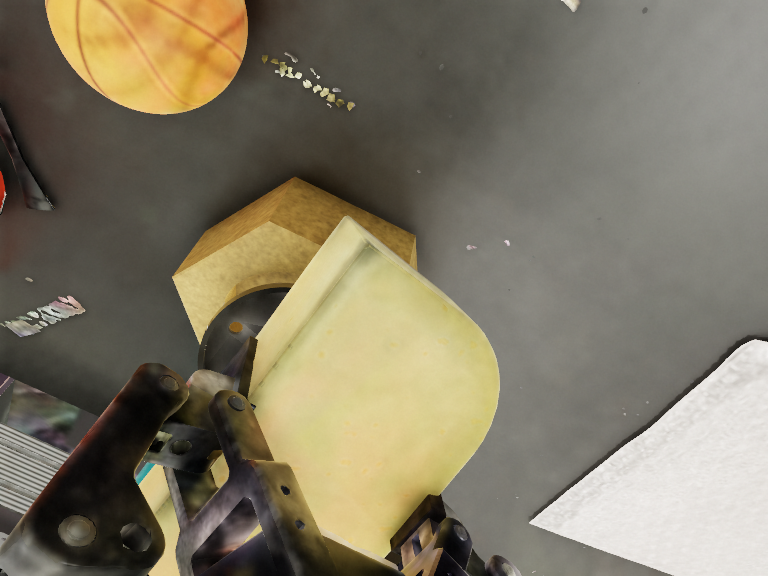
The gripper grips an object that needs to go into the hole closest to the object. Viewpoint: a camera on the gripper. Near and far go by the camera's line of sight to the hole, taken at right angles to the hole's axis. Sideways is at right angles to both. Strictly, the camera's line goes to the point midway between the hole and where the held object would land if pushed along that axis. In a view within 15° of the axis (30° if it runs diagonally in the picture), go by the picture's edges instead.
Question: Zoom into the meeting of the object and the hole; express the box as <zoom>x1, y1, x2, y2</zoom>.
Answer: <zoom>130, 166, 540, 576</zoom>
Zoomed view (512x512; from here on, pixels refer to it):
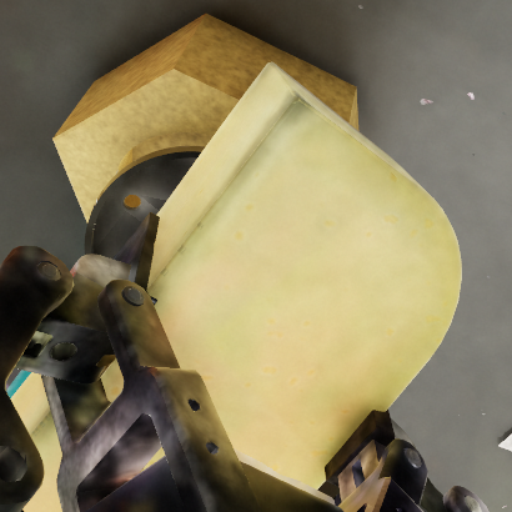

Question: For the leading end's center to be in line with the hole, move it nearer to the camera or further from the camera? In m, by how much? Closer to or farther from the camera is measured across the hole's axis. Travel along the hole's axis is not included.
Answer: Further, 0.003 m

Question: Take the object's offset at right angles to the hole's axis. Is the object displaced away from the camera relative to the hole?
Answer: No

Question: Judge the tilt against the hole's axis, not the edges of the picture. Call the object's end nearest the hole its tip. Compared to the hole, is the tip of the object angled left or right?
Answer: Left.

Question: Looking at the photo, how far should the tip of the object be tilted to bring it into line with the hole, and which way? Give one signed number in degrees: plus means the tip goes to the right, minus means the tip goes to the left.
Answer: 9°

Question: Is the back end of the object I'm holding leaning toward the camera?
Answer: Yes.
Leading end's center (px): (191, 239)
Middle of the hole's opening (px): (207, 208)
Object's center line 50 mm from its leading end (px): (190, 316)
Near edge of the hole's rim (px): (235, 142)
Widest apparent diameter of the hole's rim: 194 px
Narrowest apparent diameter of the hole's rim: 131 px
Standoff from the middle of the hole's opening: 0.019 m
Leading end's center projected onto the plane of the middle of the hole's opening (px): (206, 202)
